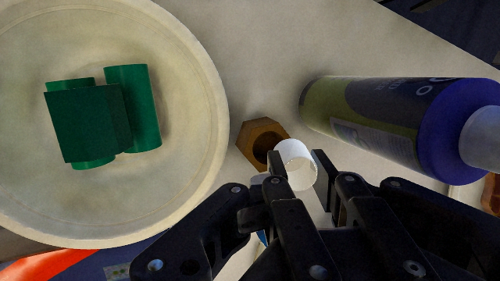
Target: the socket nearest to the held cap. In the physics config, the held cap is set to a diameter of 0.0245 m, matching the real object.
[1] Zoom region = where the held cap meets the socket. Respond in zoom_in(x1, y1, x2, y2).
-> zoom_in(240, 80, 360, 200)
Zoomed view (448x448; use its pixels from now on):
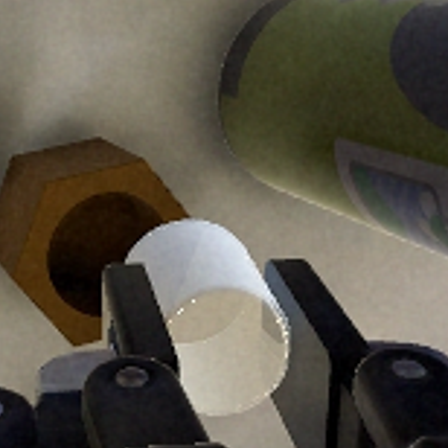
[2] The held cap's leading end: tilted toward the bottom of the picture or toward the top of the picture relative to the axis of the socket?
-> Up
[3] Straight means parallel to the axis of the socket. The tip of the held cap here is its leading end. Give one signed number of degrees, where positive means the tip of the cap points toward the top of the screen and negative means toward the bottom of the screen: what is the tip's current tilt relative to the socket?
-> 2
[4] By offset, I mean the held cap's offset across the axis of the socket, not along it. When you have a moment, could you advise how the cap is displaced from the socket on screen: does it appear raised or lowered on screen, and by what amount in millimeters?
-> Raised, 3.7 mm
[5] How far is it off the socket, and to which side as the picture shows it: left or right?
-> 3.0 mm to the right
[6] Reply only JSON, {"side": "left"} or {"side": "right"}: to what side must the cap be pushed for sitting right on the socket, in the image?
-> {"side": "left"}
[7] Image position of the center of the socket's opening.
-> [109, 255]
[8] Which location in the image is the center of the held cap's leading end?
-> [186, 284]
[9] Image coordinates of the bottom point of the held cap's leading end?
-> [184, 347]
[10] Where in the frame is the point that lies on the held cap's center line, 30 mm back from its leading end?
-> [221, 349]
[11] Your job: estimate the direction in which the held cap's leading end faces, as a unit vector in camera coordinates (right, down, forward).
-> [-0.04, -0.28, 0.96]
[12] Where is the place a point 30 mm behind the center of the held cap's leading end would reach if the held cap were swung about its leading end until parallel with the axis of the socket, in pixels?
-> [262, 340]
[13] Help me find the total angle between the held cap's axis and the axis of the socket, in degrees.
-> 13°
